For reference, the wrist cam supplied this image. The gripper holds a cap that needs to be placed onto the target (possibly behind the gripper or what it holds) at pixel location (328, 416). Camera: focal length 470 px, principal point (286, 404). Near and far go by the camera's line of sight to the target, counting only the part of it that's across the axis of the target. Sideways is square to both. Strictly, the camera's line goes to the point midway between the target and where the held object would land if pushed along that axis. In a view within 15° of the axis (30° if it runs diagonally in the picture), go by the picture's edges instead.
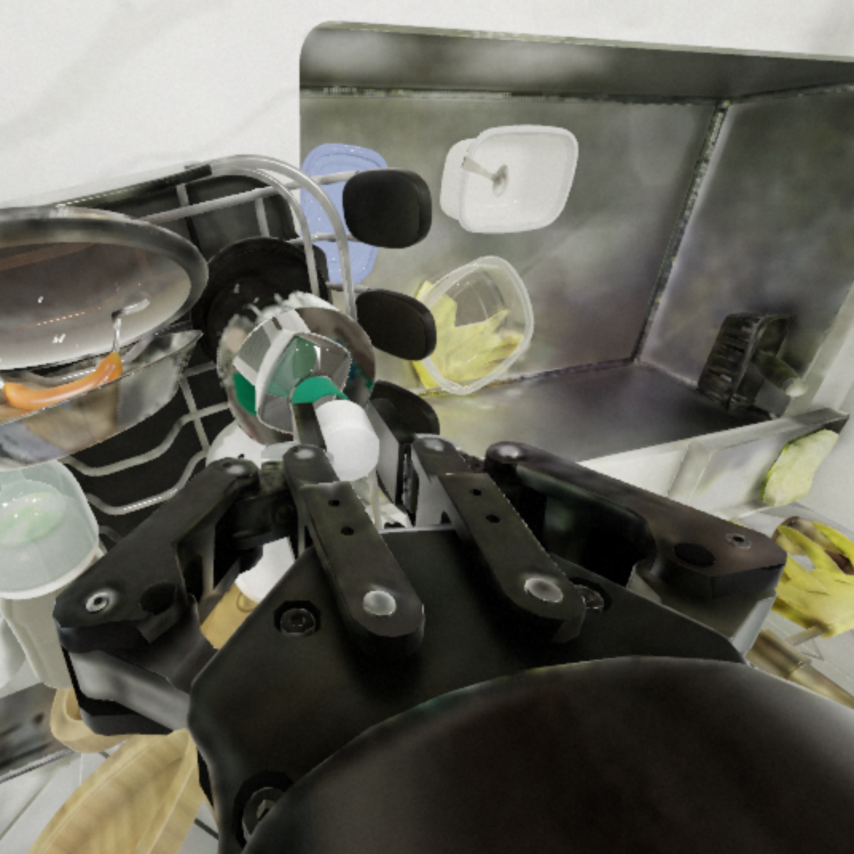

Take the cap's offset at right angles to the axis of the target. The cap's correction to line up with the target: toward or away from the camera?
Toward

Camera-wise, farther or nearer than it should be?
Farther

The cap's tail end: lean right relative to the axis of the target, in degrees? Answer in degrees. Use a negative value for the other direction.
-9

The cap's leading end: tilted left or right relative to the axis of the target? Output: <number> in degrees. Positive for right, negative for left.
9

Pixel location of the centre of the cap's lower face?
(337, 427)

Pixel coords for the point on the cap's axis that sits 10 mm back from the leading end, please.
(343, 442)

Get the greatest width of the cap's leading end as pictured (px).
63

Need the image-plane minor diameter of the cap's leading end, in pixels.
53

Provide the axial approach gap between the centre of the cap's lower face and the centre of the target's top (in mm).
6.5

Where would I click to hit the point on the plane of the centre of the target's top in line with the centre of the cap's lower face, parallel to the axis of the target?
(330, 419)

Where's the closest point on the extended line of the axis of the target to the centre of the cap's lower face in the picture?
(335, 425)

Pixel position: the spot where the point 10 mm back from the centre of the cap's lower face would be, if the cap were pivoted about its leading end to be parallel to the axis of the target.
(348, 441)
